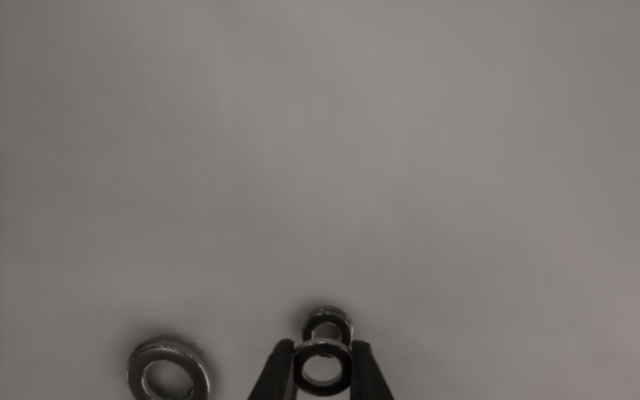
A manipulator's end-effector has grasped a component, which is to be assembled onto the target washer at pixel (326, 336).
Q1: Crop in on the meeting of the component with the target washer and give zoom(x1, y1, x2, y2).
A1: zoom(240, 160, 480, 400)
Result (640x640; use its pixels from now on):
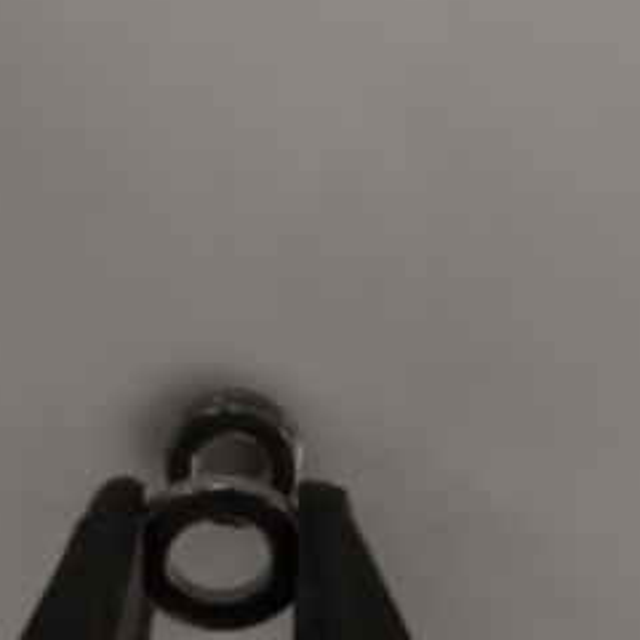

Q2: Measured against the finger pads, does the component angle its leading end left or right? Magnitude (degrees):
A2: Unclear from this view: somewhere between 14° left and 20° right. I'd look again from closer, or from another side.

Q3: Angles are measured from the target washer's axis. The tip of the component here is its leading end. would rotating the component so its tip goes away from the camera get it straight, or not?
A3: yes

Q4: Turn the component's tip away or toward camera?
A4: away

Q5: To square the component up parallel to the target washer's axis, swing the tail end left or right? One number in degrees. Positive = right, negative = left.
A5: -5

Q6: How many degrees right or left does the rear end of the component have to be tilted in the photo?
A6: 5° left.

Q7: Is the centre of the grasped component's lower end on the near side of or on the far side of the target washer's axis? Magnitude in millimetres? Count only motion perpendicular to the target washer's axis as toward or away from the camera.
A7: 11.0 mm to the near side

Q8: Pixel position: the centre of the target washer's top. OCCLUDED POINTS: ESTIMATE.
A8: [231, 470]

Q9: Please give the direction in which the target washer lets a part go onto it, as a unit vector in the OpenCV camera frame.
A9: [0.09, -0.21, 0.97]

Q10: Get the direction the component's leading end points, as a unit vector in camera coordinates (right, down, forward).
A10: [0.01, -0.31, 0.95]

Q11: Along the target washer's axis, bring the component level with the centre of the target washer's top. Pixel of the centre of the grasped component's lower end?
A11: [237, 401]
